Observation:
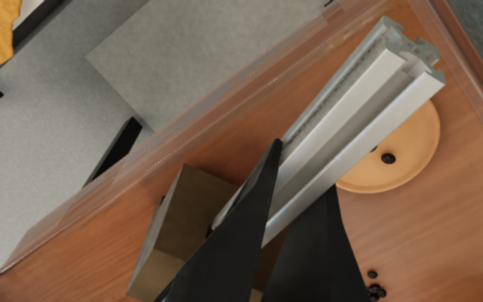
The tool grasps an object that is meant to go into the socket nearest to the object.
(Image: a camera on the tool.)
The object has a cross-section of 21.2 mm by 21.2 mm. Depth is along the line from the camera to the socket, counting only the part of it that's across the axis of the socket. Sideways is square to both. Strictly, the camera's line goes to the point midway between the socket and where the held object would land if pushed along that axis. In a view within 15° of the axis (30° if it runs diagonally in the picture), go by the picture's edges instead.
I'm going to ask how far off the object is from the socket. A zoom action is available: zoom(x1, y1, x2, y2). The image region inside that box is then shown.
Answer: zoom(140, 92, 350, 302)
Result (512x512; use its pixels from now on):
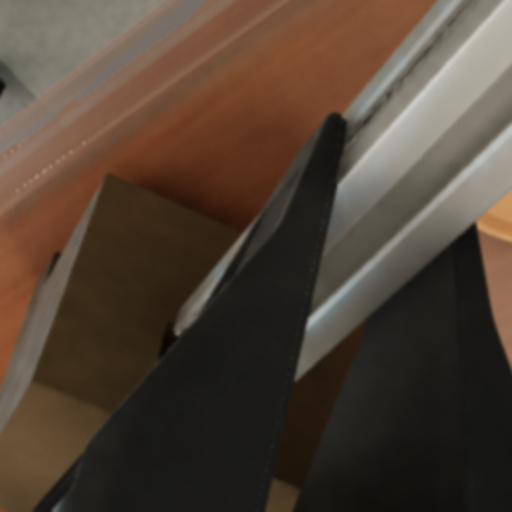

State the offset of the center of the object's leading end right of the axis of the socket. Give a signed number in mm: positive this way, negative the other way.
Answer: 0

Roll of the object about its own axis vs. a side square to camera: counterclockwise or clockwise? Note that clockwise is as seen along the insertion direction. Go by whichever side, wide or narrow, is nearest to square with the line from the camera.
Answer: Counterclockwise

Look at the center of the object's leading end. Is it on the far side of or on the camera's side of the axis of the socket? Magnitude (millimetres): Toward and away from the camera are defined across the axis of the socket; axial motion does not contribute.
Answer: 3 mm to the camera's side

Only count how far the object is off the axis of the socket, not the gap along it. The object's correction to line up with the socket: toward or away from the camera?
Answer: Away

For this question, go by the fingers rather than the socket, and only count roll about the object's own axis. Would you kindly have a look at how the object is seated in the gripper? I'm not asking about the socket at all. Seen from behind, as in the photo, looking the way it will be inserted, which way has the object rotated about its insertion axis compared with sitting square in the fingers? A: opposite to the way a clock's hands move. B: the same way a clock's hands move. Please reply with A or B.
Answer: B

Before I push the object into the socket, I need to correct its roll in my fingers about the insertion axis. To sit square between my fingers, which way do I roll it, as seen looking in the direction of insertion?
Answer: Counterclockwise

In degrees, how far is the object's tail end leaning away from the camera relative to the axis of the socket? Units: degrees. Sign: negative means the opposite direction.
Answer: -6

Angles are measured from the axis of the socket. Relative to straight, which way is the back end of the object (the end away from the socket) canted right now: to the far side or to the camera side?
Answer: Camera side

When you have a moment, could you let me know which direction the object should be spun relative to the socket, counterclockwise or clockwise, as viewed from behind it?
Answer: Counterclockwise

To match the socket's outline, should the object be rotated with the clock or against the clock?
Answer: against
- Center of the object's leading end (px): (213, 364)
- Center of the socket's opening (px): (204, 377)
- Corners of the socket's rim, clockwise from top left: (167, 319), (255, 356), (243, 438), (148, 400)
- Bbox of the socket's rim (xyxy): [148, 319, 255, 438]
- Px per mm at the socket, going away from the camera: 3.5
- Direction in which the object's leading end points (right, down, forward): [-0.43, 0.58, 0.69]
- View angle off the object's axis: 36°
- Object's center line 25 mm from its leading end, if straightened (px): (266, 297)
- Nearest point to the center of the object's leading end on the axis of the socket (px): (220, 357)
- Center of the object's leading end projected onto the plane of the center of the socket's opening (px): (196, 385)
